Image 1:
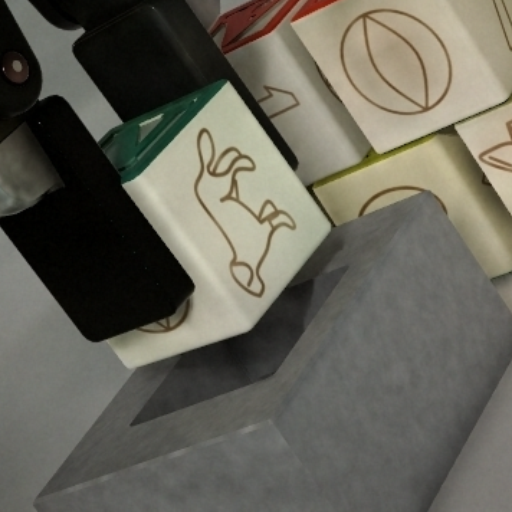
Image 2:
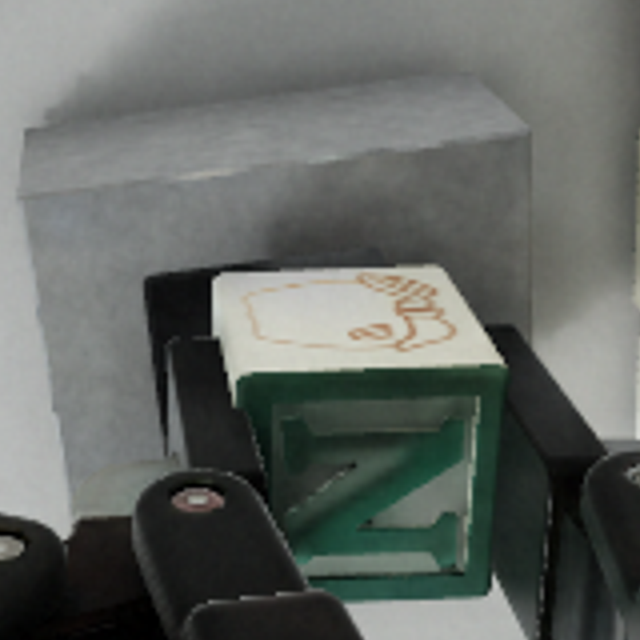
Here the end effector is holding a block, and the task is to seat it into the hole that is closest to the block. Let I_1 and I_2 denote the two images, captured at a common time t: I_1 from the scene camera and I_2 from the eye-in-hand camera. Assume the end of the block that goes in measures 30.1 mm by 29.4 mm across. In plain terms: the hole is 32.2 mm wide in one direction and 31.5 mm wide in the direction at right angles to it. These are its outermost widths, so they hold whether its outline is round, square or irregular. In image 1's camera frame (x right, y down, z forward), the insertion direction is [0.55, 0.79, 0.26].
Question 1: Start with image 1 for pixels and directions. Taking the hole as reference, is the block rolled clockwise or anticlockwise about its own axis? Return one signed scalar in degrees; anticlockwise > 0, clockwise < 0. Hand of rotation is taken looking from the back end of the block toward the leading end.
-5
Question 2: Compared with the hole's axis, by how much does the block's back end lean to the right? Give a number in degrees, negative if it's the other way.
0
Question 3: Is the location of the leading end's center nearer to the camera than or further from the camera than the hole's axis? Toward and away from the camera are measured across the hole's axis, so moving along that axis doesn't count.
Further
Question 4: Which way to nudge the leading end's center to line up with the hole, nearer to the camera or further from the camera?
Nearer
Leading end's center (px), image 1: [231, 300]
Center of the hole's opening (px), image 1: [240, 345]
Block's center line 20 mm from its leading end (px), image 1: [162, 202]
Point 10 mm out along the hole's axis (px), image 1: [205, 296]
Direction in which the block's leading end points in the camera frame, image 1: [0.55, 0.79, 0.27]
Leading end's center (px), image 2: [325, 373]
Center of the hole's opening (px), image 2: [272, 371]
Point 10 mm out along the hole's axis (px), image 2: [282, 405]
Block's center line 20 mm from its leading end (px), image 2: [352, 448]
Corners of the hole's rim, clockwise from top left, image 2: [141, 275], [383, 244], [395, 460], [168, 488]
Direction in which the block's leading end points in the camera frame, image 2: [-0.03, -0.40, 0.92]
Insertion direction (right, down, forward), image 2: [-0.03, -0.40, 0.91]
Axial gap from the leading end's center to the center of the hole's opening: 5 mm
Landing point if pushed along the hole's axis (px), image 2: [318, 355]
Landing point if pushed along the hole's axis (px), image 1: [250, 325]
